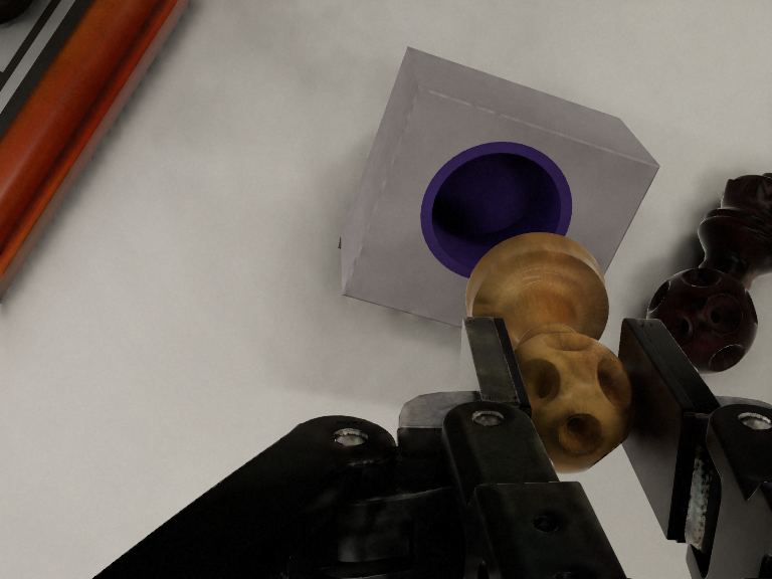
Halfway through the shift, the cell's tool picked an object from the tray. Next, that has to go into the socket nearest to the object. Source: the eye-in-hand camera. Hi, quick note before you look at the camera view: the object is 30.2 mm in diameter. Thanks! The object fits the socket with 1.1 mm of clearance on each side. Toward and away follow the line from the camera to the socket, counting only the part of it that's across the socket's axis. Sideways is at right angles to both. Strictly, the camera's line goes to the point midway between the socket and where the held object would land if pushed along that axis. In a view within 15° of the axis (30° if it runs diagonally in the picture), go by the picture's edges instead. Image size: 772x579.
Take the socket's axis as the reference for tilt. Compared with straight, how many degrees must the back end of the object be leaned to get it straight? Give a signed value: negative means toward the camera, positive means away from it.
+5°
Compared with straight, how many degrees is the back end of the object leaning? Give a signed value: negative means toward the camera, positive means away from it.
-5°
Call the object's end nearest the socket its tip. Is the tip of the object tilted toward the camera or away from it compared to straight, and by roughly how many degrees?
Away from the camera, 5°
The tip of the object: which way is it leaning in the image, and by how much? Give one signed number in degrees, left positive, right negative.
-2°
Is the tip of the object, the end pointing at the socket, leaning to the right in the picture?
Yes
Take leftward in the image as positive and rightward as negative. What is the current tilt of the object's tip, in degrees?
-2°
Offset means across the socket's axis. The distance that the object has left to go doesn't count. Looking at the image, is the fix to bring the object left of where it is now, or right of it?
The fix is to bring it left.
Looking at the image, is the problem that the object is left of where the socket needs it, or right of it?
It's right of it.
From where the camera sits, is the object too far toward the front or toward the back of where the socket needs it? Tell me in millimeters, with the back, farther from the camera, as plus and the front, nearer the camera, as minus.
+4 mm
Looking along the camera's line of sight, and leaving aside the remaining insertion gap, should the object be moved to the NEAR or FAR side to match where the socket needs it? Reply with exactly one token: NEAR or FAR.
NEAR
